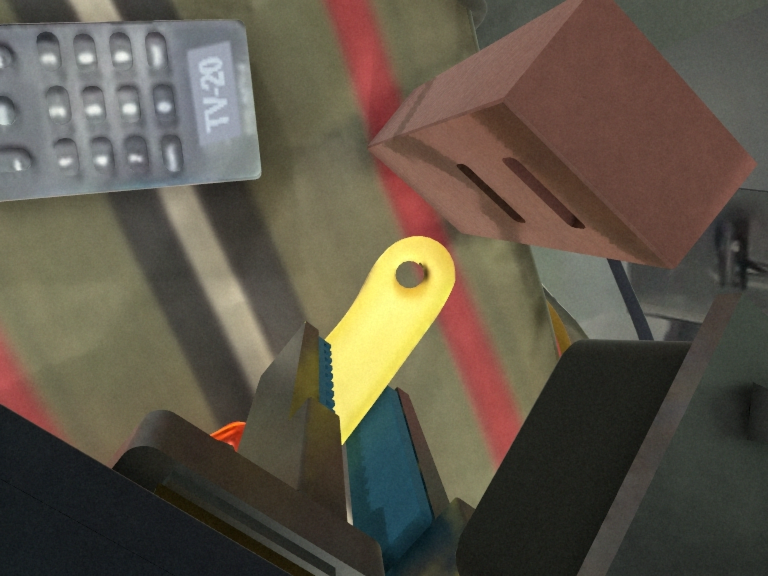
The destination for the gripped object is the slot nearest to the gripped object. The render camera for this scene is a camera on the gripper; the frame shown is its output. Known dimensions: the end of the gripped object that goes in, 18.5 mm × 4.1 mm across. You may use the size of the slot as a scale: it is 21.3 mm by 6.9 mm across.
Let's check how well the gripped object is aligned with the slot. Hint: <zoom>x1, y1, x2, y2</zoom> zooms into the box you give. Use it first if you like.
<zoom>250, 110, 610, 470</zoom>
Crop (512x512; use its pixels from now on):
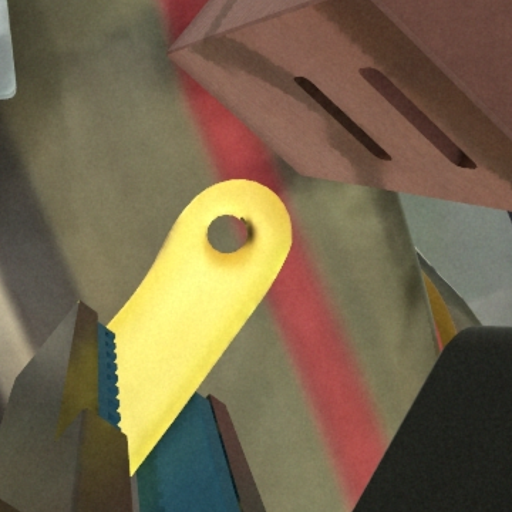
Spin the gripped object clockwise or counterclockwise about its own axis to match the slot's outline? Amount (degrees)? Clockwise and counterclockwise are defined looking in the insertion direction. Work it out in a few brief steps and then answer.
Across its leading end, its midline runs from [244, 172] to [292, 205]
Matched to the slot, that would run from [246, 172] to [290, 206]
So it's rolled about 19° counterclockwise
=> Clockwise, 19°
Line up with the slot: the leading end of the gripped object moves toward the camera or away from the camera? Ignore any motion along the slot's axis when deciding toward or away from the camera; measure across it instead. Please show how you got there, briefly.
Leading end at [268, 189], slot at [343, 119]
Gap along the axis ≈ 17.1 mm
Pushed straight in, it lands at [333, 108]
Its miss has a component of 2.4 px toward the camera
Scale that way ≈ 1.55 px/mm
Offset = 2.4 / 1.55 = 1.5 mm
=> Away
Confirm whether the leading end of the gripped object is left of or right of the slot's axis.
Left
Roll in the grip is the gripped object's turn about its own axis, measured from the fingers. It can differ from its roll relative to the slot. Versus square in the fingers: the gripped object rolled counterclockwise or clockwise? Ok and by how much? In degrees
Counterclockwise, 18°
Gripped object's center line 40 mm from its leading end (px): [128, 390]
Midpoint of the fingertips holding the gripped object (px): [122, 394]
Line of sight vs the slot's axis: 76°
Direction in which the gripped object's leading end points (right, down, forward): [0.57, -0.82, 0.03]
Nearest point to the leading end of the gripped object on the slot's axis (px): [278, 199]
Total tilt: 4°
